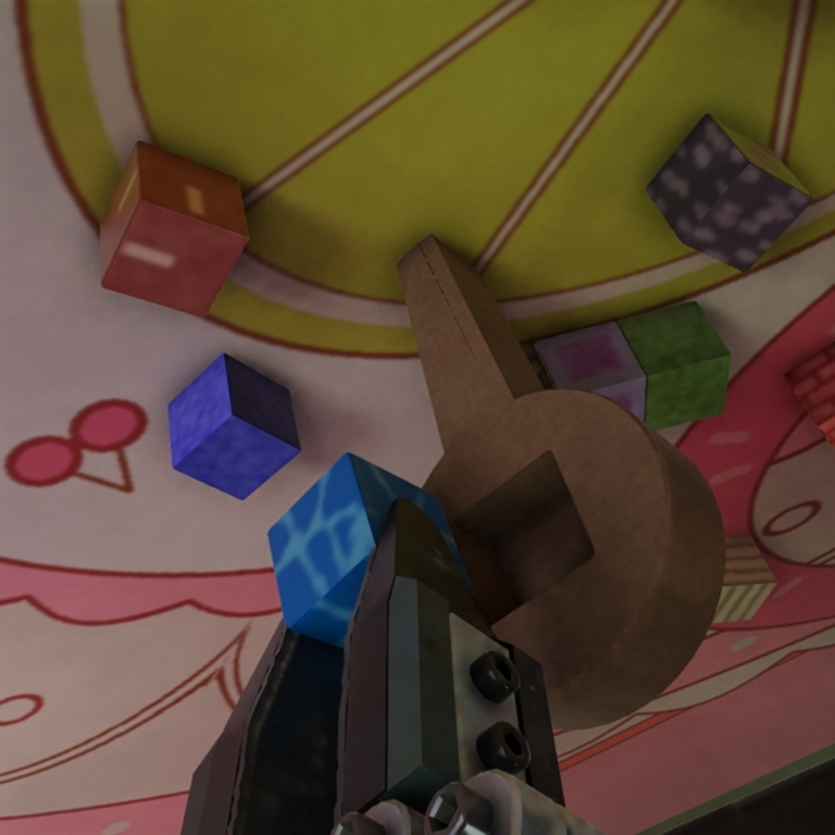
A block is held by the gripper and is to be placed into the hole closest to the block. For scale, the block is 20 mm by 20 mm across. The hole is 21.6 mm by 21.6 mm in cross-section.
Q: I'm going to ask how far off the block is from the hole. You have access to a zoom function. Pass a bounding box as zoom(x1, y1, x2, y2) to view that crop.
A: zoom(200, 345, 690, 835)
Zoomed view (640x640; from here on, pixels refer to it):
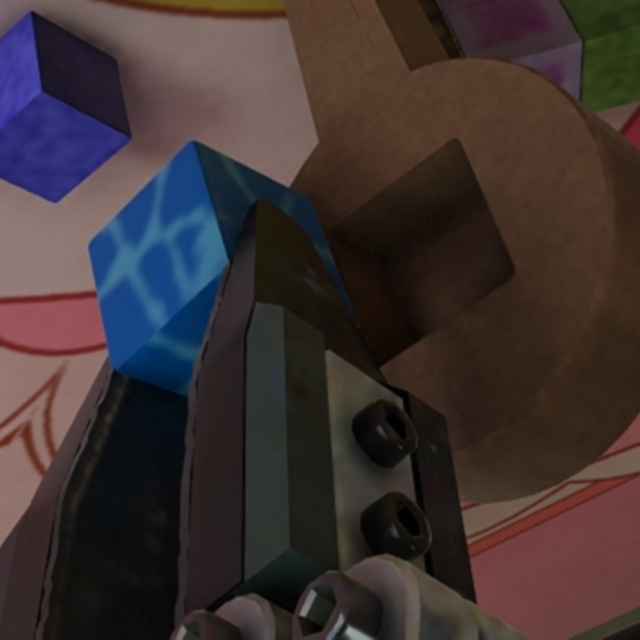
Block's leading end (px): (278, 306)
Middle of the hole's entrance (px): (416, 250)
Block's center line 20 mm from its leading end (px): (151, 252)
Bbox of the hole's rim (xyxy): [328, 134, 517, 371]
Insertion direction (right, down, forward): [0.65, 0.41, 0.64]
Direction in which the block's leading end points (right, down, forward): [0.70, 0.40, 0.59]
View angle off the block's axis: 50°
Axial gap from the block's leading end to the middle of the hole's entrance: 8.2 mm
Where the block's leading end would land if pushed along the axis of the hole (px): (322, 327)
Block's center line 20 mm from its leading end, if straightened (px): (159, 251)
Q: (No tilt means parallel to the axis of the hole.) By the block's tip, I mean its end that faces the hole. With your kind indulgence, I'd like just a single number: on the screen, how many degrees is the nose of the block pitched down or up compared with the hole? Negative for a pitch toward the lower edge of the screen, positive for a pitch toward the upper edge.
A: +2°
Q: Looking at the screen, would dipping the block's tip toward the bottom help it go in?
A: Yes
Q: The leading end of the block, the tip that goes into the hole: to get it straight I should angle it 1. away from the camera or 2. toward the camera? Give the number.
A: 1
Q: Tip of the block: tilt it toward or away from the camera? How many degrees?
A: Away, 4°
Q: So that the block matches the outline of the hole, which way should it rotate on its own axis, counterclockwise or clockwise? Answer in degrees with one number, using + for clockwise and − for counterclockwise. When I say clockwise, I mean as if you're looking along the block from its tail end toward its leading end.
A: +4
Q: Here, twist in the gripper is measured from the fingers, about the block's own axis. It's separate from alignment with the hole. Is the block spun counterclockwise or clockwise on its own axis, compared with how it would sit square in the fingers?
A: Counterclockwise
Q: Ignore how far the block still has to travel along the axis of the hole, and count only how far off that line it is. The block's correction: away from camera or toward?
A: Toward the camera.
